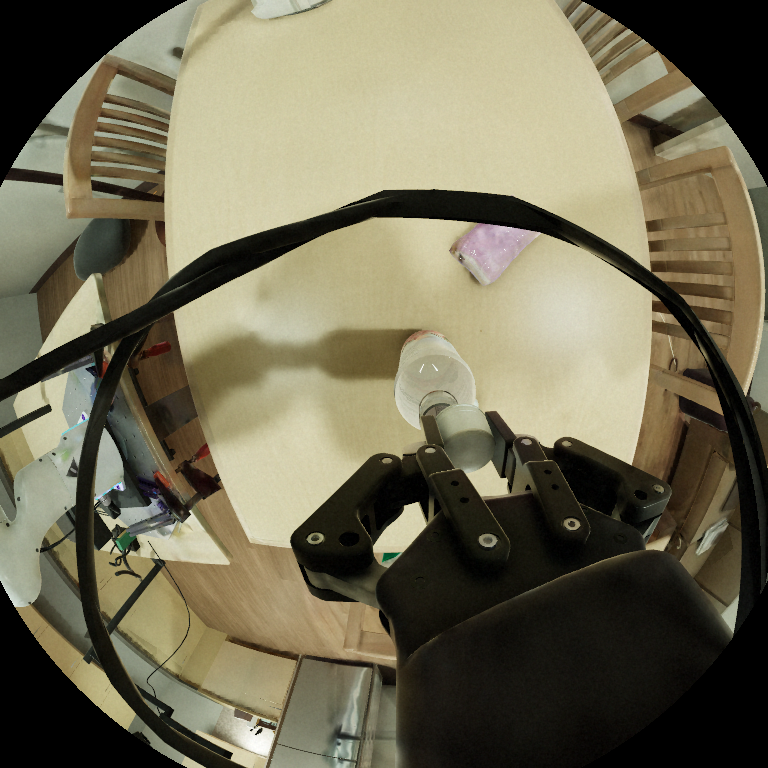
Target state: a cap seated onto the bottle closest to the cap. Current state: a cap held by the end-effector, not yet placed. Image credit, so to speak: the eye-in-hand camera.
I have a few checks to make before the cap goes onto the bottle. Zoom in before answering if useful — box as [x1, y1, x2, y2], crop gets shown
[400, 380, 530, 510]
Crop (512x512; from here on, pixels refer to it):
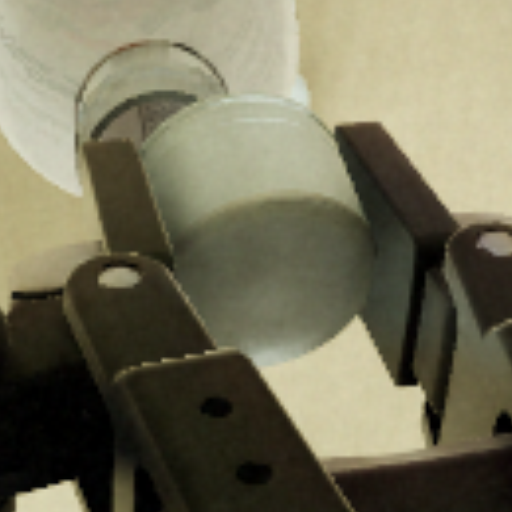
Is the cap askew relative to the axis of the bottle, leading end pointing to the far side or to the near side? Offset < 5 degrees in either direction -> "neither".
near side
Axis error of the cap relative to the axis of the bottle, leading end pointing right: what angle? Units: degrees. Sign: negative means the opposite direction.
-1
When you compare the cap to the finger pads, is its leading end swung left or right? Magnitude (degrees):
0 degrees
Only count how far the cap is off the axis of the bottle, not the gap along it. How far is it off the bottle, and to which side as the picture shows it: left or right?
9.6 mm to the right
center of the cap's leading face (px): (233, 183)
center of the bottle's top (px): (162, 166)
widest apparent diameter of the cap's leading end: 220 px
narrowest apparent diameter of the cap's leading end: 170 px
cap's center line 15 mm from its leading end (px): (254, 249)
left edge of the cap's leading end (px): (127, 212)
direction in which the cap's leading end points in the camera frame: [0.01, -0.48, 0.88]
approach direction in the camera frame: [0.10, -0.29, 0.95]
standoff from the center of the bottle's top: 0.98 cm
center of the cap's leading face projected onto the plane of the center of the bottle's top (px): (224, 156)
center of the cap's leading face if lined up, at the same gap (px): (168, 194)
